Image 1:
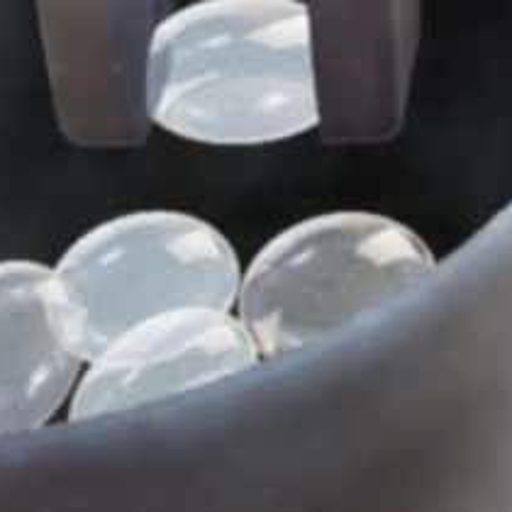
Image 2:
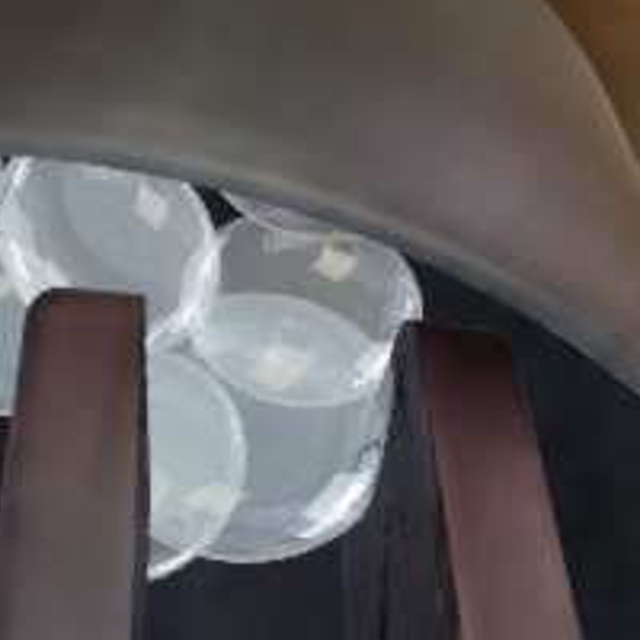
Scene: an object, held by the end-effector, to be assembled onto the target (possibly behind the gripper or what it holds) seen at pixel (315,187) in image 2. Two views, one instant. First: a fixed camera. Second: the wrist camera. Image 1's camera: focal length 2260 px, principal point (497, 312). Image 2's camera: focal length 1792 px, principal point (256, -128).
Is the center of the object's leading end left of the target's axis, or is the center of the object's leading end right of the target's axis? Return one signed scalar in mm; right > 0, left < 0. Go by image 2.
-2
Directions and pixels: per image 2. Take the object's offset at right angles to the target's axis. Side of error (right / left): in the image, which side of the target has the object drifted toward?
Left
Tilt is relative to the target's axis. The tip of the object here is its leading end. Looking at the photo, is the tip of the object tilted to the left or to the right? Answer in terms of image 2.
To the left.
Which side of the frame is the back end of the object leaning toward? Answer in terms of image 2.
Right
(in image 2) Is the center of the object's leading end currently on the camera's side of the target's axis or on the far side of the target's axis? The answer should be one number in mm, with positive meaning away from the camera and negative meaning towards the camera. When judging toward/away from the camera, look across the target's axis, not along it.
1
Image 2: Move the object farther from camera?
No
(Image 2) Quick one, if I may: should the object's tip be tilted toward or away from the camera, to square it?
Toward
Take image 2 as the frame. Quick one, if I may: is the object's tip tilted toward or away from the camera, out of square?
Away
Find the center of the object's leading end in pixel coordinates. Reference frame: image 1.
(248, 106)
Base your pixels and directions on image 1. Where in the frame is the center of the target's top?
(323, 246)
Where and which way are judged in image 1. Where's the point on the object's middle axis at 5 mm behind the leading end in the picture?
(243, 54)
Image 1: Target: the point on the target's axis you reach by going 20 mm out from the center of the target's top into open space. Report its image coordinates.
(268, 71)
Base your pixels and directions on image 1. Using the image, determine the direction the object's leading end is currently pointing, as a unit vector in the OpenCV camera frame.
[0.03, 0.84, 0.53]
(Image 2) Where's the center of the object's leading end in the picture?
(246, 387)
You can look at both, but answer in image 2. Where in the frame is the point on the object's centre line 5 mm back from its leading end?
(249, 447)
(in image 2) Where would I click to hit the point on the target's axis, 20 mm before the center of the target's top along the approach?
(281, 420)
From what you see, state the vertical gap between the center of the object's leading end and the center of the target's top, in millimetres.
17
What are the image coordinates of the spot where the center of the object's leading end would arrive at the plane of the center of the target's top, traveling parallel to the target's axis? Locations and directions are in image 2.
(279, 189)
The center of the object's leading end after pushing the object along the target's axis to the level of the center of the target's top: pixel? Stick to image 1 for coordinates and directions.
(297, 256)
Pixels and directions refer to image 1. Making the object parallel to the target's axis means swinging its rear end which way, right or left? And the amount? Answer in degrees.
10.7° left
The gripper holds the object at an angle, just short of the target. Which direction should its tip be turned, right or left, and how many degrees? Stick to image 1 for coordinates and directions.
Right, 10.7 degrees
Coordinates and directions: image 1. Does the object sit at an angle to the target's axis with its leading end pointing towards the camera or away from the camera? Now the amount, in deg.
5.8° towards
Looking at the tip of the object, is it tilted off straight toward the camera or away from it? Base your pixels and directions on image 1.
Toward
